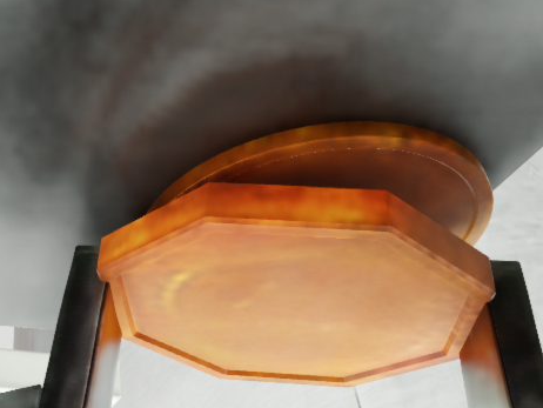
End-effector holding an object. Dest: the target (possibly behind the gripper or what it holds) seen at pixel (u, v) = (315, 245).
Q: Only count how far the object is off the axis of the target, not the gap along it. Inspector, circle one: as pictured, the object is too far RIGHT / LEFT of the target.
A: Left
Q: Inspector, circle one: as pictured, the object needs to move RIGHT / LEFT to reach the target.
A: Right
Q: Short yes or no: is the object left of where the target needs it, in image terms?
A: Yes
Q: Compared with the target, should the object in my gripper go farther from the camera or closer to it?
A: It should go farther from the camera.
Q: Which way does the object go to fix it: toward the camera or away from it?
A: Away from the camera, 6 mm.
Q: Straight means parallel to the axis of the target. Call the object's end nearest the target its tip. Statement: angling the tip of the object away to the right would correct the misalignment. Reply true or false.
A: false
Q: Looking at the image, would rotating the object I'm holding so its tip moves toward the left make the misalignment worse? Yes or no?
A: No
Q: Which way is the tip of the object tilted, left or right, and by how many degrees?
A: Right, 10 degrees
